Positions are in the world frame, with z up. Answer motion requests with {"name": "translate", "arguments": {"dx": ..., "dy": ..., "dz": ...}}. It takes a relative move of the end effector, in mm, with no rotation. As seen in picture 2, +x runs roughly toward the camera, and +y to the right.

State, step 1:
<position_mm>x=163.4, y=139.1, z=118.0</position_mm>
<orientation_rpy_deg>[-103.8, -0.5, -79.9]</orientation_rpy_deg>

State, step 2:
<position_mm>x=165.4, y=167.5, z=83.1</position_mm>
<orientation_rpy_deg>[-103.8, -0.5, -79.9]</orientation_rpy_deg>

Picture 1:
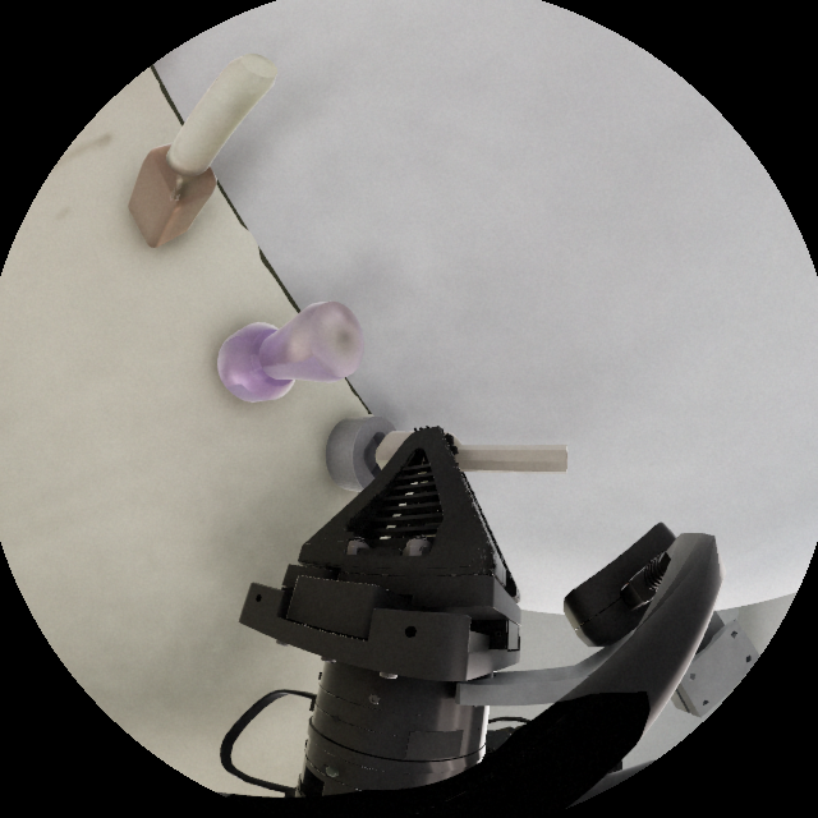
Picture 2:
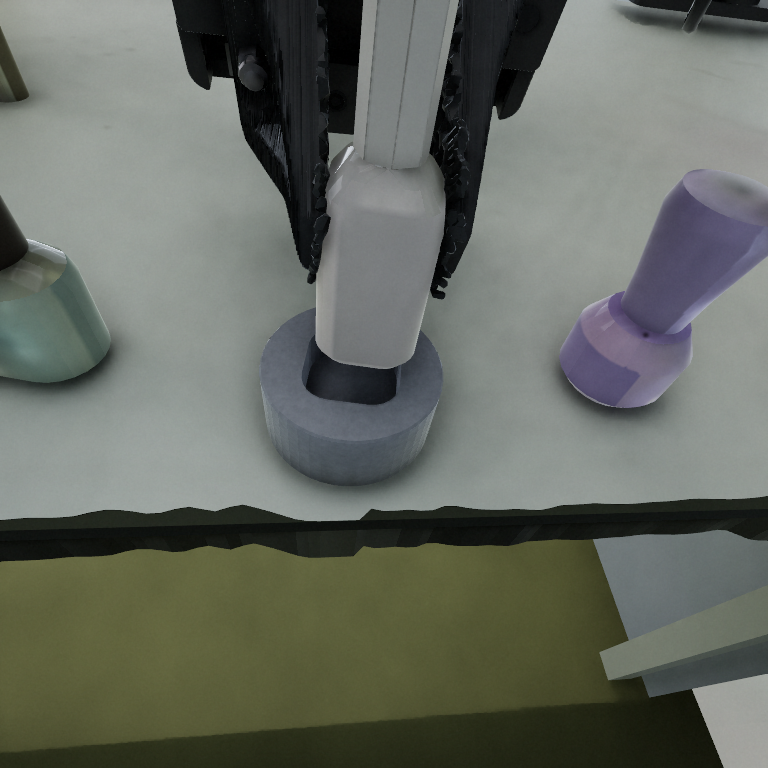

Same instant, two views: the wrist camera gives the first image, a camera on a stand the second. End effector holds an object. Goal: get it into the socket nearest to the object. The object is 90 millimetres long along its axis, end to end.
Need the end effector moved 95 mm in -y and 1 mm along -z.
{"name": "translate", "arguments": {"dx": 0.0, "dy": -95.0, "dz": -1.0}}
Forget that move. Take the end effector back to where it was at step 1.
{"name": "translate", "arguments": {"dx": -2.0, "dy": -28.4, "dz": 34.9}}
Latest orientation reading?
[-103.8, -0.5, -79.9]
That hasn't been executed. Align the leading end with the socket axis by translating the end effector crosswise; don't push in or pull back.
{"name": "translate", "arguments": {"dx": 1.7, "dy": -2.3, "dz": 0.0}}
